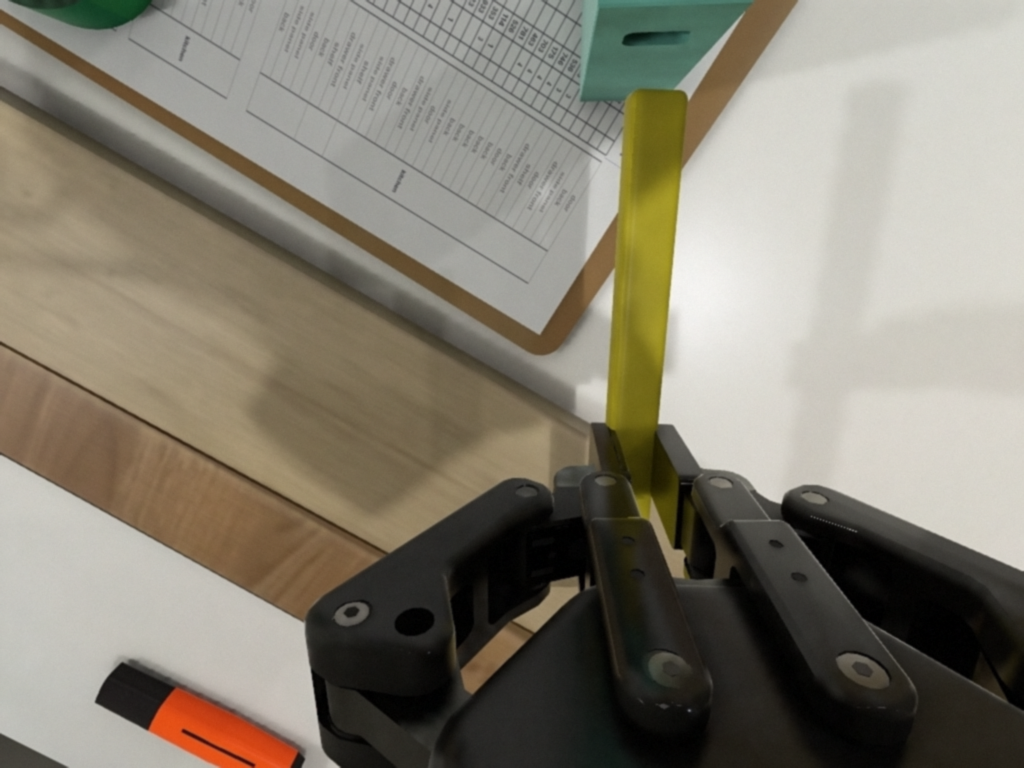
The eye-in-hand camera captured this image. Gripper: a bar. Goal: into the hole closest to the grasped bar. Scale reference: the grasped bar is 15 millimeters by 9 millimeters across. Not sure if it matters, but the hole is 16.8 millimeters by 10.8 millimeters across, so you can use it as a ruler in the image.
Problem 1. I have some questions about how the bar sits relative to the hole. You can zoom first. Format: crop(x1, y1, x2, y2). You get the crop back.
crop(430, 0, 790, 360)
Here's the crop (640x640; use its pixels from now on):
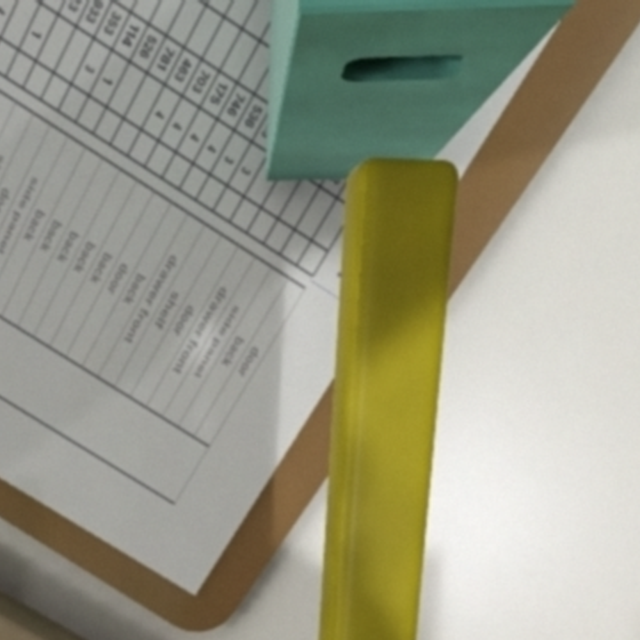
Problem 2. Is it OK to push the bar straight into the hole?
No. Turn the bar 13° anticlockwise, as seen from its rear end. Move the bar 0.9 mm to the left and 2.0 mm away from the viewer. Then push it straight in.
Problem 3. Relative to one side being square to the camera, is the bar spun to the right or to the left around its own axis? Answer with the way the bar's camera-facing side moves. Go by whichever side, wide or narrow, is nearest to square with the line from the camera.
right
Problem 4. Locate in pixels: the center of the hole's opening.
(402, 68)
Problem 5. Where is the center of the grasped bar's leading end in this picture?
(403, 162)
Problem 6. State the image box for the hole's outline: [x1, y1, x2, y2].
[338, 54, 472, 82]
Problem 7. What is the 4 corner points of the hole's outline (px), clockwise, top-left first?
(347, 58), (472, 54), (454, 78), (338, 82)
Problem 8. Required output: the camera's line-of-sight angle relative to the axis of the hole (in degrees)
75°
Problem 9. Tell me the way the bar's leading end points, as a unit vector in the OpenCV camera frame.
[0.00, -0.96, -0.29]
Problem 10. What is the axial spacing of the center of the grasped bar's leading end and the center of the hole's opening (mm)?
12.3 mm
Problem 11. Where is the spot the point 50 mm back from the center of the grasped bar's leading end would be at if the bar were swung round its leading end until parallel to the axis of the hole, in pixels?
(379, 512)
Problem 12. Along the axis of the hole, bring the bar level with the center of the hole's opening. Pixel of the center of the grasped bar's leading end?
(409, 64)
